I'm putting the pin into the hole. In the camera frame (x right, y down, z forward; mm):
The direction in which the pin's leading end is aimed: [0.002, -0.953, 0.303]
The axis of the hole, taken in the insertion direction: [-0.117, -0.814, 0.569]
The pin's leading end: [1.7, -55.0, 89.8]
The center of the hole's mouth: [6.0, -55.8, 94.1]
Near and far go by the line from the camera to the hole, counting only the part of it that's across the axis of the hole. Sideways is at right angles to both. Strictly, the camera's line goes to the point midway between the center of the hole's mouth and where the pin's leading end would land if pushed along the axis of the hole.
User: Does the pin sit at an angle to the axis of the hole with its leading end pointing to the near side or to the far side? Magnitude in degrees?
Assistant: Near side, 14.4°
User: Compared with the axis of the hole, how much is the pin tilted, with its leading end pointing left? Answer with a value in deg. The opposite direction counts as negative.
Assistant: -11.9
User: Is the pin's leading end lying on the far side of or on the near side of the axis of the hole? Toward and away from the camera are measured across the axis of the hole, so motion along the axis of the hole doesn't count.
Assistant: Near side
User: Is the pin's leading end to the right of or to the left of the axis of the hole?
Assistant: Left
